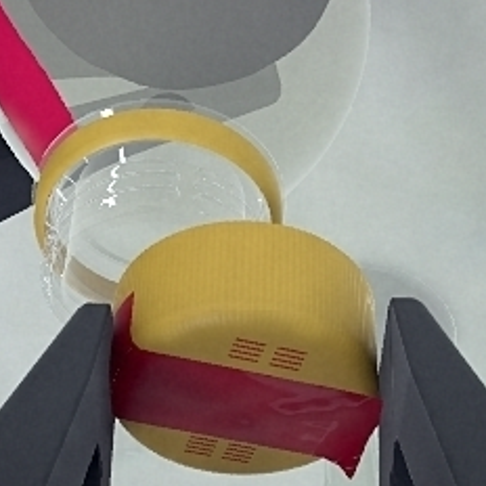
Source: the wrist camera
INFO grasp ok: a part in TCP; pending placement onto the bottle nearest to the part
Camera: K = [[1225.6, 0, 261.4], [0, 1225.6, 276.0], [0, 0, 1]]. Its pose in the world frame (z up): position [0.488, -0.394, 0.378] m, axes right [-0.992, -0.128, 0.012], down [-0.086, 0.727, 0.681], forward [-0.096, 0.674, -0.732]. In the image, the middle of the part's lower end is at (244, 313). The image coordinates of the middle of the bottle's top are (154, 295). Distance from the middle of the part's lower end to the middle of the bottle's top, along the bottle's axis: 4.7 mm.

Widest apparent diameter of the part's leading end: 260 px
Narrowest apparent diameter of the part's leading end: 173 px
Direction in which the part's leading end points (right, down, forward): [0.00, -0.73, 0.69]
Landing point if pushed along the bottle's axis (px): (244, 285)
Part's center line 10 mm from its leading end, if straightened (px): (244, 378)
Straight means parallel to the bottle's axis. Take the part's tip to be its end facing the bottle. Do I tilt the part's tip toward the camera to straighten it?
No.
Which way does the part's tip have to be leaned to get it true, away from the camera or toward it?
Away
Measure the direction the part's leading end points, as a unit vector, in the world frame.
[-0.01, -0.07, -1.00]
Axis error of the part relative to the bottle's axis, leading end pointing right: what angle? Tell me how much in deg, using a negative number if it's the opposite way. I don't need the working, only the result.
+1
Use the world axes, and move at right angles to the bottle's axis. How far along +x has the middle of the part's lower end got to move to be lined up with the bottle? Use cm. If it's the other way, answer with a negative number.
+1.02
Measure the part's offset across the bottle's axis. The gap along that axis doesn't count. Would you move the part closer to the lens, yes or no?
No
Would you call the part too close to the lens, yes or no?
Yes
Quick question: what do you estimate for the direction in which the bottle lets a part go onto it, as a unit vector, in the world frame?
[0.00, 0.00, -1.00]
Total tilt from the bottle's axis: 4°
